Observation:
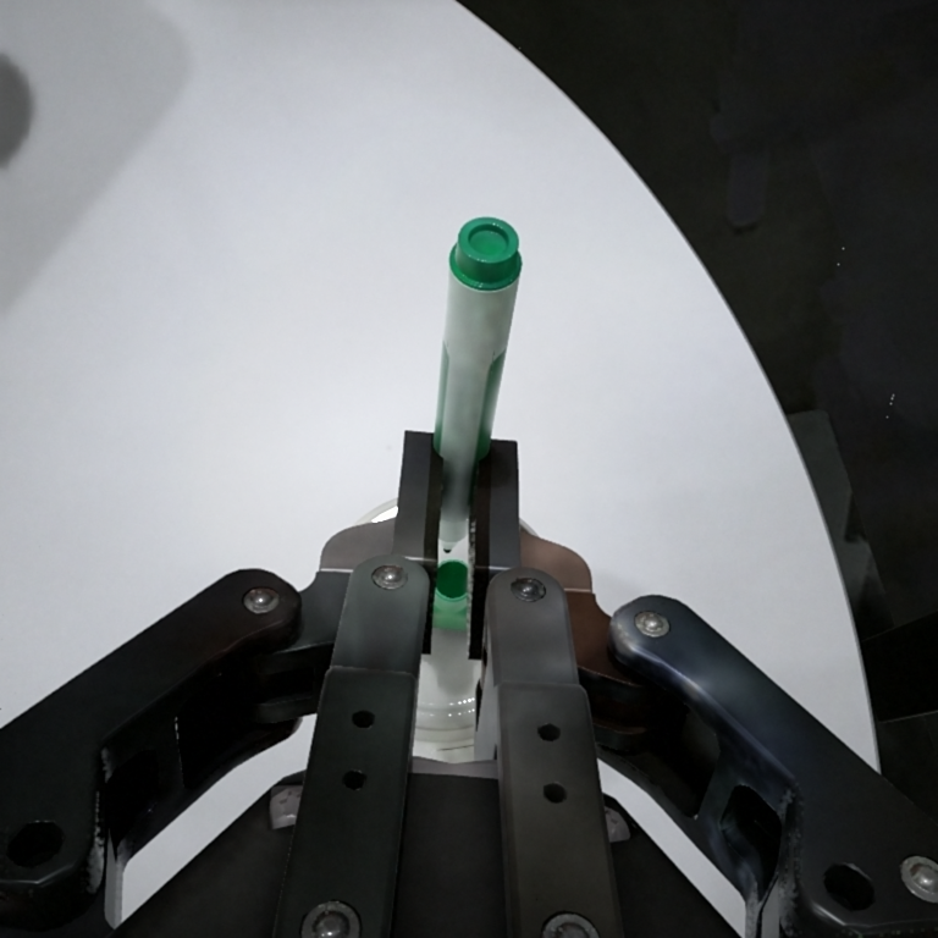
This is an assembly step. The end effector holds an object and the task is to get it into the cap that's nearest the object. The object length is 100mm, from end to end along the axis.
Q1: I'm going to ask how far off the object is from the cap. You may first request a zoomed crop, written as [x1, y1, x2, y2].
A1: [360, 480, 500, 620]
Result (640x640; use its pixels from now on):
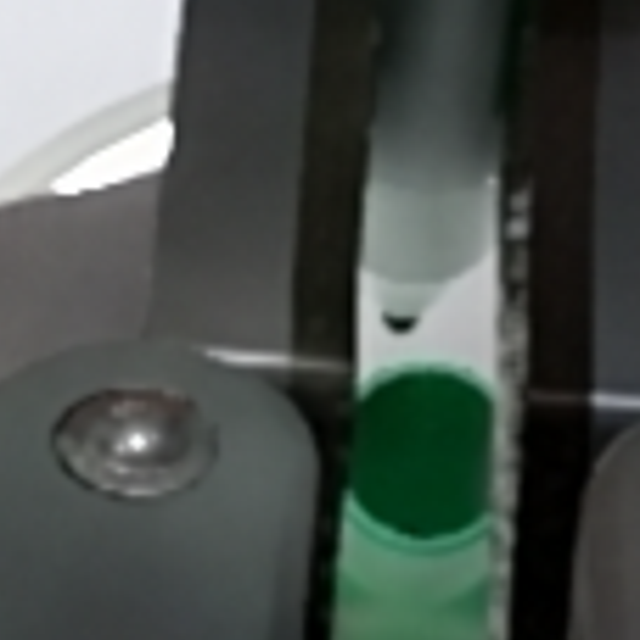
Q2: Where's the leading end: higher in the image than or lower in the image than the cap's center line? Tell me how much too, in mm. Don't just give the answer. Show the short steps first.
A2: Leading end at [398, 335], cap at [426, 453]
Gap along the axis ≈ 27.3 mm
Pushed straight in, it lands at [382, 454]
Its miss has a component of 1.1 px toward the bottom of the picture
Scale that way ≈ 18.2 px/mm
Offset = 1.1 / 18.2 = 0.1 mm
Answer: 0.1 mm lower
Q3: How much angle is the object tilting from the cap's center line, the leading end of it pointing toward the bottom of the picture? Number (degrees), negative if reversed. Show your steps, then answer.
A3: Leading end at [398, 335]
20 mm back along its center line: [423, 143]
If it were straight, that would be at [412, 230]
The difference has a component of 89.7 px toward the top of the picture
At about 21.63 px/mm, that's 89.7 / 21.63 = 4.1 mm
Its back end leans asin(4.1 / 20) = 12° that way, so its leading end points toward the bottom of the picture
Answer: +12
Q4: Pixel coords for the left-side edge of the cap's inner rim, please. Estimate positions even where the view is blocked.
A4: [338, 452]
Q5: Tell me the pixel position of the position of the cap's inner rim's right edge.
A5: [513, 454]
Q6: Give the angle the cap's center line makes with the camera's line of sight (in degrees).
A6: 12
